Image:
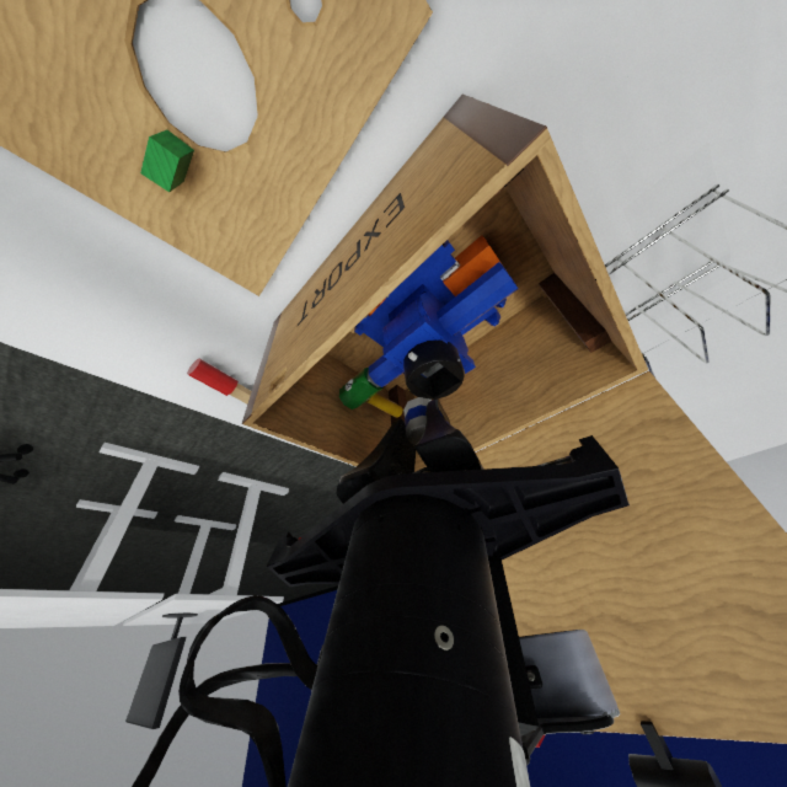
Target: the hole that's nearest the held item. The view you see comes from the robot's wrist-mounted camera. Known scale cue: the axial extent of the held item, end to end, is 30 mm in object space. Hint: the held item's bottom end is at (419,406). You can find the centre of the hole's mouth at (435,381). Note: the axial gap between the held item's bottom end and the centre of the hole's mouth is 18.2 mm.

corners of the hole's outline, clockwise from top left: (409,382), (438,362), (461,380), (433,398)
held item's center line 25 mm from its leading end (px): (423,432)
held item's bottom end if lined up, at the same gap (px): (439,399)
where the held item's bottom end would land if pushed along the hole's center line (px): (416,388)
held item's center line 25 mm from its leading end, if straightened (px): (424,434)
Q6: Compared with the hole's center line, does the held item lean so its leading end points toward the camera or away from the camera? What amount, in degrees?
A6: away, 7°
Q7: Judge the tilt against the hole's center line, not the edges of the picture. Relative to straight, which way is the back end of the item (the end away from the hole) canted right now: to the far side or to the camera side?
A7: Camera side
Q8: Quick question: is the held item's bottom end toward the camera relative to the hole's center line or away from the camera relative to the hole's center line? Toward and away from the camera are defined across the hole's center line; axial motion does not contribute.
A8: away
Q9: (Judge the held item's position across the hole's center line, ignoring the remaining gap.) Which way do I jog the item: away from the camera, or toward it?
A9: toward
